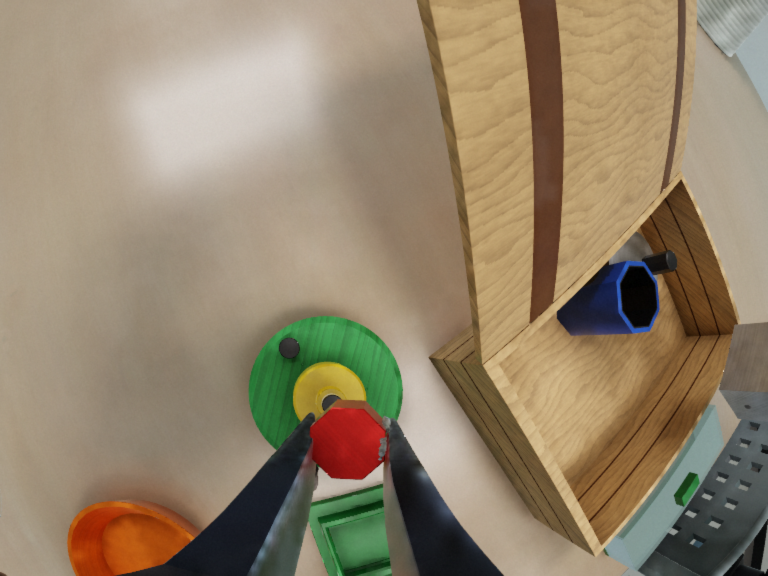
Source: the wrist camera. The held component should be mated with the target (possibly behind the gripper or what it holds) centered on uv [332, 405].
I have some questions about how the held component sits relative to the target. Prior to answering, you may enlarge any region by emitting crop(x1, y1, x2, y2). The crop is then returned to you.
crop(300, 380, 400, 480)
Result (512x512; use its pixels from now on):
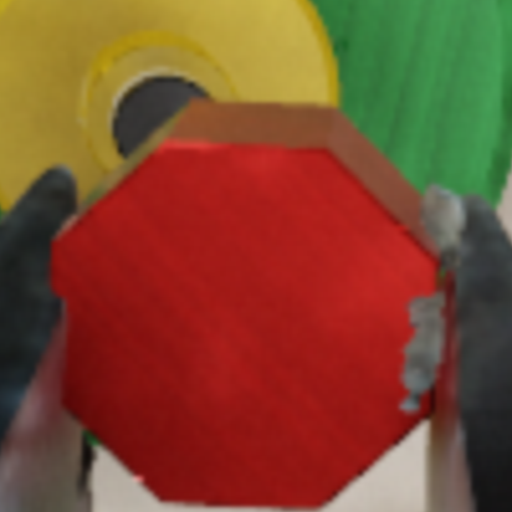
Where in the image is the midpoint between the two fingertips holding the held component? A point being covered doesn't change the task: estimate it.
(257, 253)
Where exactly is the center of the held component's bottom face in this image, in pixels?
(259, 265)
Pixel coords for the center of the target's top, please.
(167, 129)
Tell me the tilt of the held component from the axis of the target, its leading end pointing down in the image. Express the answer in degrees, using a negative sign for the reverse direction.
0.8
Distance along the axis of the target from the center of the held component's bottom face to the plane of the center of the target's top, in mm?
Can't tell exactly from nearly end-on: about 22 to 38 mm. A side view would help.
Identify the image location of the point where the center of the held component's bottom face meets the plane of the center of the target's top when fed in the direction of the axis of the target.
(201, 165)
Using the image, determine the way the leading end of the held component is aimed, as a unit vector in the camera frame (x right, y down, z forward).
[-0.02, 0.14, 0.99]
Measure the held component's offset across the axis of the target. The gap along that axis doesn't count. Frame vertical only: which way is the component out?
Toward the bottom
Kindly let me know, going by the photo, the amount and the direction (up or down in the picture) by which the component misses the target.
Down, 2.7 mm
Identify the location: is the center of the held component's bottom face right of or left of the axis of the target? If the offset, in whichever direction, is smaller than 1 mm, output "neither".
right
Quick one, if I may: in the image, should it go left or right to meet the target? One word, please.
left
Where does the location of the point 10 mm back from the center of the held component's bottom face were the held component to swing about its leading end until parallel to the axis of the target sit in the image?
(286, 311)
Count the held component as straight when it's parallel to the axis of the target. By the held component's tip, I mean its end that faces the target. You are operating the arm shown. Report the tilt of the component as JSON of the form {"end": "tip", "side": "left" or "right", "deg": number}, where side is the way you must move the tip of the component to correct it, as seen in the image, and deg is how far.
{"end": "tip", "side": "left", "deg": 11.9}
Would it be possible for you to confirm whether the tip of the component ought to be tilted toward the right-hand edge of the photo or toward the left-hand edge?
It ought to be tilted toward the left-hand edge.
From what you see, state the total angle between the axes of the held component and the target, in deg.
11.9°
